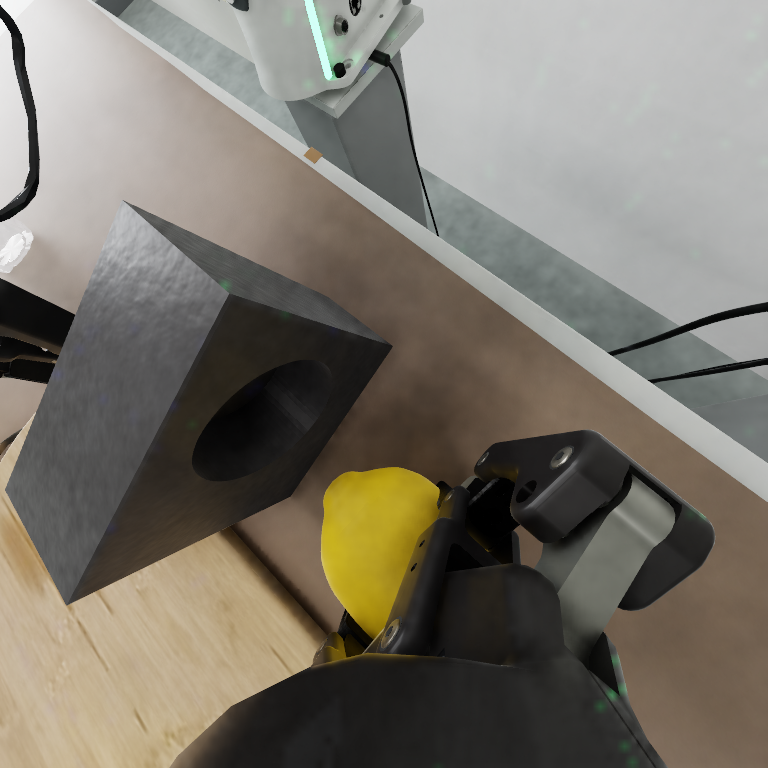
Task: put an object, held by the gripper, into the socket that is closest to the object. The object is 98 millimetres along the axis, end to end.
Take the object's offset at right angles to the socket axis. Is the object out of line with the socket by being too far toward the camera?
No

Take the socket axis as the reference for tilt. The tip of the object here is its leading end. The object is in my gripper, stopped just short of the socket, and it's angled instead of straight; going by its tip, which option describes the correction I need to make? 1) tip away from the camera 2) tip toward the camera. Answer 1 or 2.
1

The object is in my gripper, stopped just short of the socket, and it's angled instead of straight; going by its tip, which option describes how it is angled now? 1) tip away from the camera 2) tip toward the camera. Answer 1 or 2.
2
